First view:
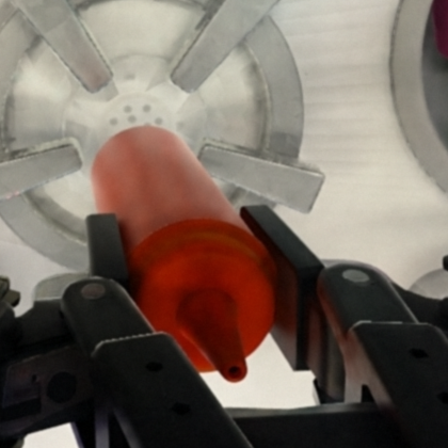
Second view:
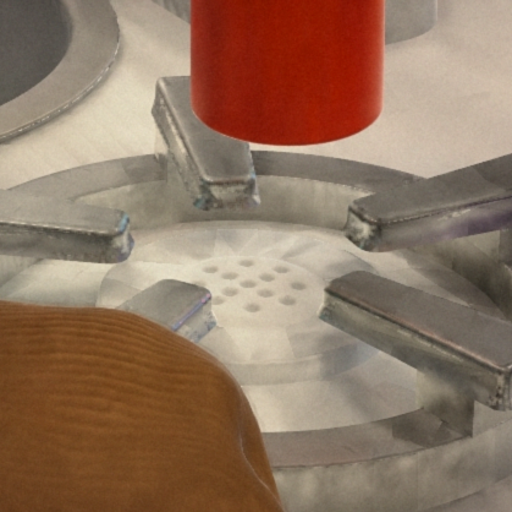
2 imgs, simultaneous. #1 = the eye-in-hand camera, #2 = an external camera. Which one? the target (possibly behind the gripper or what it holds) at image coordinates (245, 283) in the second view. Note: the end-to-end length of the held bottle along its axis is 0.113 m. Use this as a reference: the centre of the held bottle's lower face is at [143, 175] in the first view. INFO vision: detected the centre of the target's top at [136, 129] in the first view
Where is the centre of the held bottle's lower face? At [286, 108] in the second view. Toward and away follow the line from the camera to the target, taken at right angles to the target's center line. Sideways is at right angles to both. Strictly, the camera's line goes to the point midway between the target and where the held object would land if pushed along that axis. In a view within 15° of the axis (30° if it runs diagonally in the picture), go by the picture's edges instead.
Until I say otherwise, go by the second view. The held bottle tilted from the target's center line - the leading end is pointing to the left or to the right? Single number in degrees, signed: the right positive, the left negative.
1
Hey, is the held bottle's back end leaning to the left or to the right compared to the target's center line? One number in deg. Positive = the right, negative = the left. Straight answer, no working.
-1
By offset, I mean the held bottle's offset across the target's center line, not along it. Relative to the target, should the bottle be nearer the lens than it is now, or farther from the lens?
Nearer
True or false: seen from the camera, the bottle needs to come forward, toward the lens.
True
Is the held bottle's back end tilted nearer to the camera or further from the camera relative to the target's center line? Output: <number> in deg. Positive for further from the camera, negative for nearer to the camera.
-1
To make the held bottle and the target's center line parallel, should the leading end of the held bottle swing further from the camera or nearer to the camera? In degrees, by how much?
nearer, 1°
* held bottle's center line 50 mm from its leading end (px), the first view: [169, 233]
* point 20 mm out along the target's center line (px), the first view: [143, 143]
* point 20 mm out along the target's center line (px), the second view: [248, 188]
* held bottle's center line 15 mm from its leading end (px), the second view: [287, 32]
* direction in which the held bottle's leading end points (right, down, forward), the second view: [0.00, 0.89, 0.46]
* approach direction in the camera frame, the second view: [-0.02, 0.89, 0.45]
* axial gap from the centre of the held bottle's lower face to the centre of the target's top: 35.8 mm
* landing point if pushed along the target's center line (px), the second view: [281, 281]
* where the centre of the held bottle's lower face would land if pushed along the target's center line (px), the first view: [130, 146]
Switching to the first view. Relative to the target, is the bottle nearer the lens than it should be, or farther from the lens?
Farther
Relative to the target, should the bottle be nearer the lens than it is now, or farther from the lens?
Nearer
